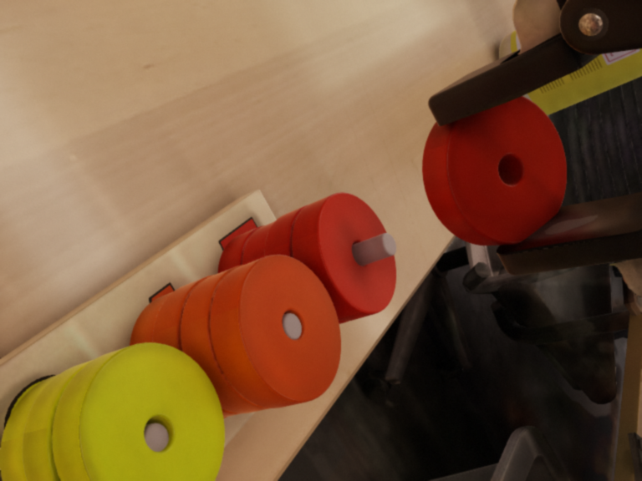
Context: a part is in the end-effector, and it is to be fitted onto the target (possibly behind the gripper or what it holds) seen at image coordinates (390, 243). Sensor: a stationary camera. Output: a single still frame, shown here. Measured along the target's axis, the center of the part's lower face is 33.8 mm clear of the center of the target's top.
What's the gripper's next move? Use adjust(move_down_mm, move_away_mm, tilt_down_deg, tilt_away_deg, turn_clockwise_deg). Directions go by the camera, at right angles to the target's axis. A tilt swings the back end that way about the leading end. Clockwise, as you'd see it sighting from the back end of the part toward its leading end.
adjust(9.2, 1.8, -7, 29, 0)
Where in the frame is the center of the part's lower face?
(482, 172)
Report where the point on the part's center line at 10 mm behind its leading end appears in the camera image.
(509, 167)
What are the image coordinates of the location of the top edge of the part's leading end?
(462, 101)
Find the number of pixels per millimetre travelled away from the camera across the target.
1.8
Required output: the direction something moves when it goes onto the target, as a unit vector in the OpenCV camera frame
[-0.75, 0.29, 0.59]
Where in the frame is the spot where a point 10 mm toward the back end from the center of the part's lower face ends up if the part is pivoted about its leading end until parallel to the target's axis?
(519, 158)
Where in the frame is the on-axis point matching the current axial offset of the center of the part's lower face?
(498, 205)
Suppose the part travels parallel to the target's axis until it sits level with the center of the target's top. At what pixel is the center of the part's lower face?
(375, 214)
